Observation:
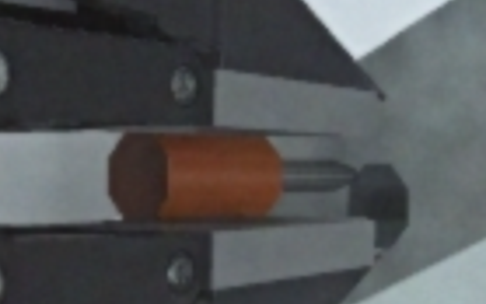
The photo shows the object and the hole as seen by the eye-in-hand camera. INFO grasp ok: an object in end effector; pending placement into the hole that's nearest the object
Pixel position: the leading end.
(356, 175)
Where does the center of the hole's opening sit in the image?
(377, 206)
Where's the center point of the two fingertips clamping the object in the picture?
(276, 177)
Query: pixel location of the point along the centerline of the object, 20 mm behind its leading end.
(247, 176)
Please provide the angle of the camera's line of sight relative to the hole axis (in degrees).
48
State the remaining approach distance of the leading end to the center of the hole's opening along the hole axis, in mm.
0.6 mm
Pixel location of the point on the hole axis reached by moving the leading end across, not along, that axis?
(374, 206)
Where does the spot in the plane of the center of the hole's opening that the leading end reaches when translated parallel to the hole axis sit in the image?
(359, 175)
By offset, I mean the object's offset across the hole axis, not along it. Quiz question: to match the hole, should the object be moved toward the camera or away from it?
Toward it
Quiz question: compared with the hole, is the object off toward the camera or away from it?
Away from it
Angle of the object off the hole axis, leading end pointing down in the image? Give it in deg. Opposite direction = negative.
0
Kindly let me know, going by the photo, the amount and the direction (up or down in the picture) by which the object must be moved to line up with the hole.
Down, 4.8 mm
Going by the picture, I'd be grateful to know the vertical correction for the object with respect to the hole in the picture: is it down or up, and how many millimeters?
Down, 4.8 mm
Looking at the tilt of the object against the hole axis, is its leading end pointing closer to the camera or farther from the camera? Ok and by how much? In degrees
3° farther
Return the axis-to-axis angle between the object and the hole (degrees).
3
